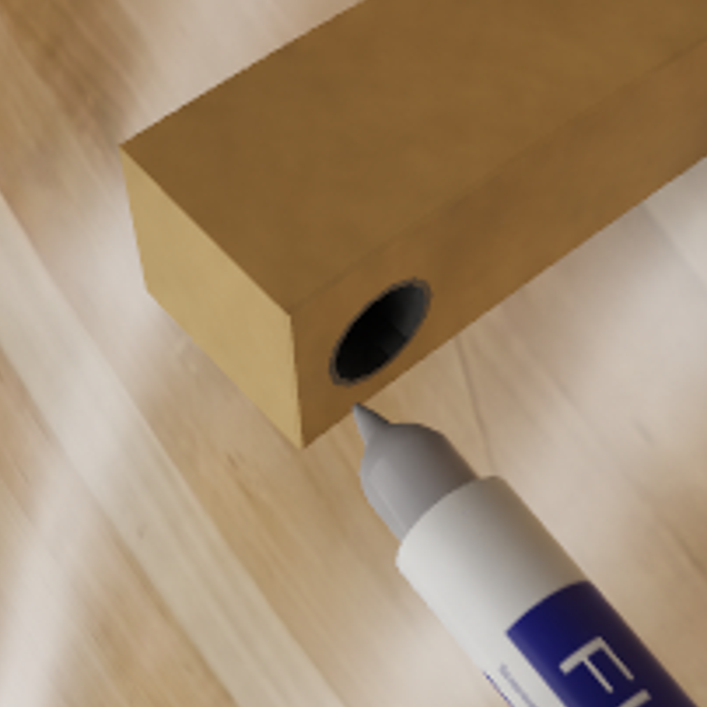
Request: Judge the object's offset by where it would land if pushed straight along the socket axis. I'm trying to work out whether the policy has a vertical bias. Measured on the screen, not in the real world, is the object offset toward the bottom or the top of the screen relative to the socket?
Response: Bottom
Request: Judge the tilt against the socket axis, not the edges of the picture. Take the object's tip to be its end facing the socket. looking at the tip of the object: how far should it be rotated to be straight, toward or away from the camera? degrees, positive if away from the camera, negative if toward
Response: -4.2°
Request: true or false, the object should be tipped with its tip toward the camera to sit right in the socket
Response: true
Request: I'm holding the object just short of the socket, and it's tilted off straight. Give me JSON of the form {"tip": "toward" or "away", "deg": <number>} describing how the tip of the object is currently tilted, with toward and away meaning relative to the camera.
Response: {"tip": "away", "deg": 4.2}
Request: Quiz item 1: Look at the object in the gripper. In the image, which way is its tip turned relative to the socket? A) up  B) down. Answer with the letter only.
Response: A
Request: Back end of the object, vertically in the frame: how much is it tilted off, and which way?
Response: 6.1°, down
